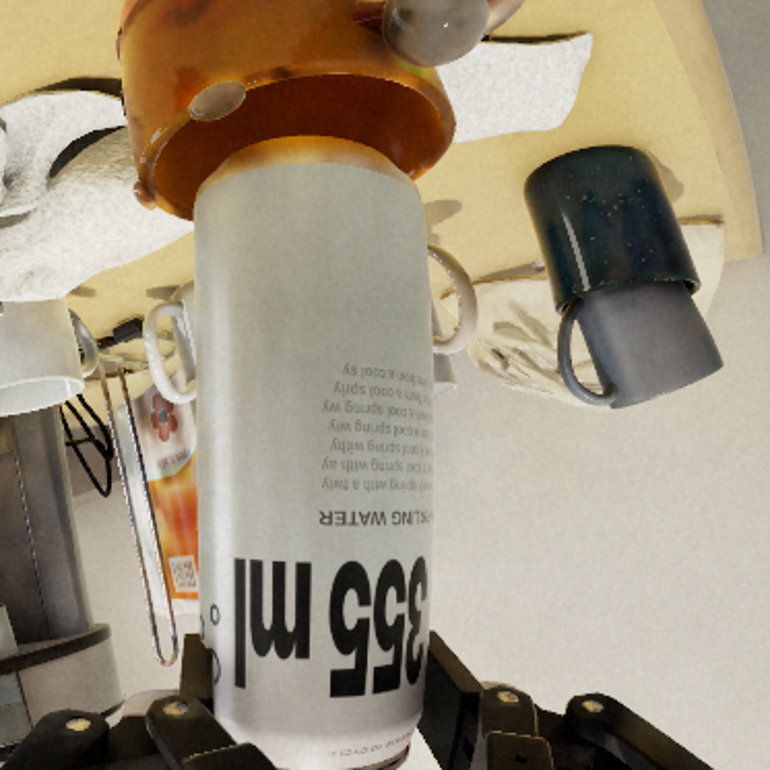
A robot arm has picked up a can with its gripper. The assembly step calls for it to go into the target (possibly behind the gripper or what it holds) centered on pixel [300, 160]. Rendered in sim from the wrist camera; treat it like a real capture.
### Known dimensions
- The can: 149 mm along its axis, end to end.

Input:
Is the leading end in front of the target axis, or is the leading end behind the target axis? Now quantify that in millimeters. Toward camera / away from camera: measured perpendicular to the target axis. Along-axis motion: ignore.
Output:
in front, 5 mm

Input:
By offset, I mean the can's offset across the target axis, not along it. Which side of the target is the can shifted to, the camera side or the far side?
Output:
The camera side, 5 mm.

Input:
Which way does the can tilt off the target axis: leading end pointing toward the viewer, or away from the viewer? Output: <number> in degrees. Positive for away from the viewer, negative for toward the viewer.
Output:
0

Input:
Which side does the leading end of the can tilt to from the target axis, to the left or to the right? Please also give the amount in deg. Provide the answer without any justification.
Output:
right, 12°

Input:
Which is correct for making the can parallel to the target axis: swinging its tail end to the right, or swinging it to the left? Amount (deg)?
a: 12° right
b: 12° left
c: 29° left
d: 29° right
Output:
a
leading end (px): [306, 175]
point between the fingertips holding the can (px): [309, 660]
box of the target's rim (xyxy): [152, 75, 443, 223]
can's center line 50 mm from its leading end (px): [314, 356]
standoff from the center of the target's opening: 8 mm
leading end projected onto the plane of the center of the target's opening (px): [299, 152]
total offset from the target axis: 5 mm
